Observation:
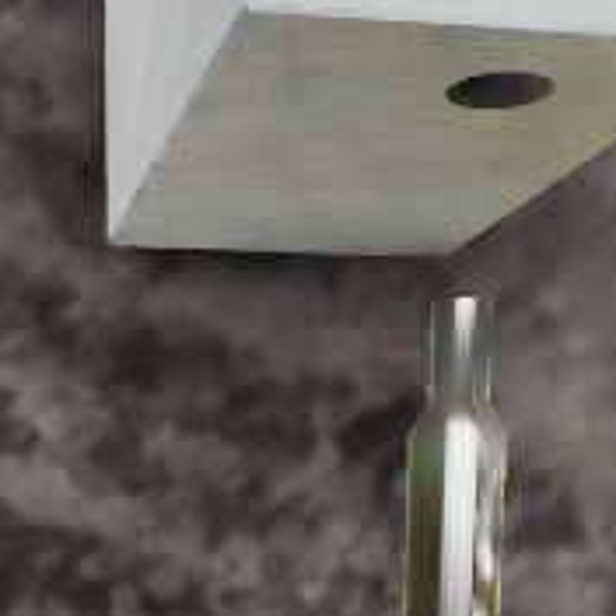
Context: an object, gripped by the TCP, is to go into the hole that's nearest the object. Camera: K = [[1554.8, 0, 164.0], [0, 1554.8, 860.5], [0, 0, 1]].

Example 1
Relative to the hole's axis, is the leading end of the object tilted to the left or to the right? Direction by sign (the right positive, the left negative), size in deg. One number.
1
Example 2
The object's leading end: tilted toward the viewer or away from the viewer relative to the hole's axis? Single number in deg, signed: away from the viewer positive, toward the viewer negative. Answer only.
-4
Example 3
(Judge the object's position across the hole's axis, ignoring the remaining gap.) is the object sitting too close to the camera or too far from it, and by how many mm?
too far from the camera, 2.4 mm
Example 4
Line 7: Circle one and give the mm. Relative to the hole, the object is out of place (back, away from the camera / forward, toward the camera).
Back, away from the camera, 2.4 mm
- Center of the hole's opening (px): (499, 91)
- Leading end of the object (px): (462, 301)
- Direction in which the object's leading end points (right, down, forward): [0.00, -0.98, -0.22]
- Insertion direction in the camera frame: [-0.01, -0.99, -0.14]
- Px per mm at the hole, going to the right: 10.4
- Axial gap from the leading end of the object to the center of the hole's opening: 19.4 mm
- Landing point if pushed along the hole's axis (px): (466, 101)
